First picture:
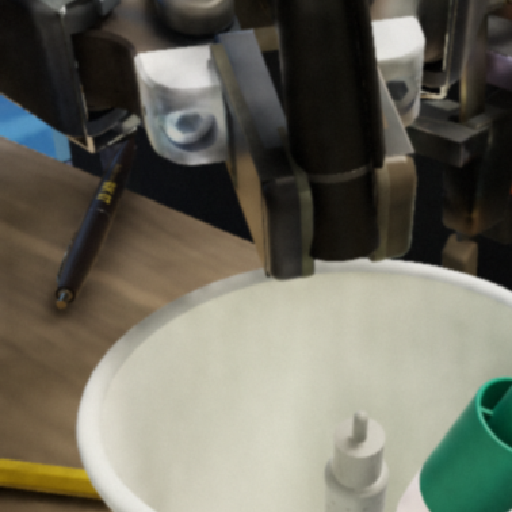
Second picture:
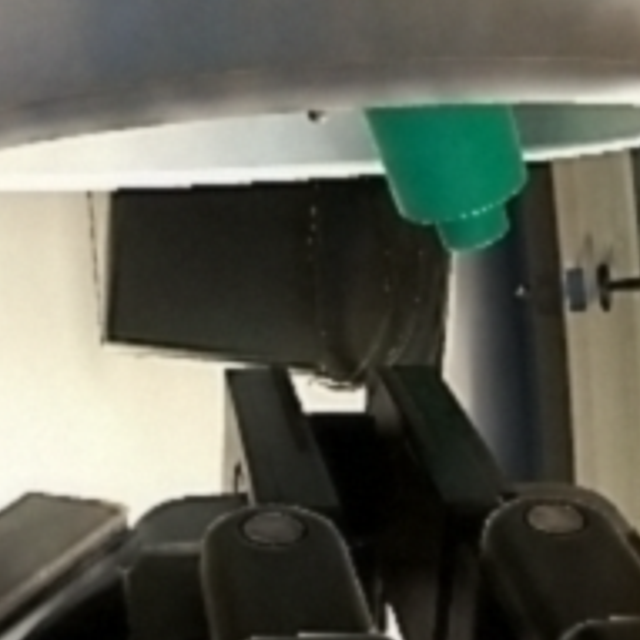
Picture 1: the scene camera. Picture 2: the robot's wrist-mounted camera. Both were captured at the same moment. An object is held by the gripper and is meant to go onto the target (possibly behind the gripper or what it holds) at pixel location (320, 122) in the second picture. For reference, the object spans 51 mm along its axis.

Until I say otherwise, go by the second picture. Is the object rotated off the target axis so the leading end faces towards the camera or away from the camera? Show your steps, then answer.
If it were straight, the object would be seen about 96° from end-on
It's seen about 92° from end-on
Its rear end leans 96 - 92 = 4° towards the camera, so its leading end points away from the camera
So: away

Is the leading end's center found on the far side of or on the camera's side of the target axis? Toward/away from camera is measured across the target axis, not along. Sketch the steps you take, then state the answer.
The second picture: leading end at [326, 413], target at [320, 122]
The first picture: leading end at [341, 243], target at [361, 412]
Let g be the gap along the axis, d the offset away from the second picture's camera, and s the offset to the right in the second picture
s ≈ -2.1 mm
In the second picture it looks 32.2 mm out along the axis: 1.0 g + 0.09 d = 32.2
In the first picture it looks 26.4 mm out along the axis: 0.8 g - 0.54 d + 0.26 s = 26.4
Solving: g = 32.4 mm, d = -1.9 mm
So: camera's side

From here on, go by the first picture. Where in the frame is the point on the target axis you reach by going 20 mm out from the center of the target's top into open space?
[359, 313]

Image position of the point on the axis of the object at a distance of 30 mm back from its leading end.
[320, 55]

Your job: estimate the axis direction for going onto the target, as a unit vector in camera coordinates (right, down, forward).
[-0.06, 0.83, 0.55]

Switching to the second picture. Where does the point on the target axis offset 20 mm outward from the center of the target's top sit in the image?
[335, 300]

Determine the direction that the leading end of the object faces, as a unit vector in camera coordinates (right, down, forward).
[-0.02, -1.00, 0.04]

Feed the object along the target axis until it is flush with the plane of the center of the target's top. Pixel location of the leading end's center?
[301, 122]

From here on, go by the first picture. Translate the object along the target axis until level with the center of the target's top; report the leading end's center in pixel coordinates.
[345, 410]

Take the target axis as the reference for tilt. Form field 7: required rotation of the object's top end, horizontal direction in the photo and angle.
Right, 5°

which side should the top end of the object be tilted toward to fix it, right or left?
right
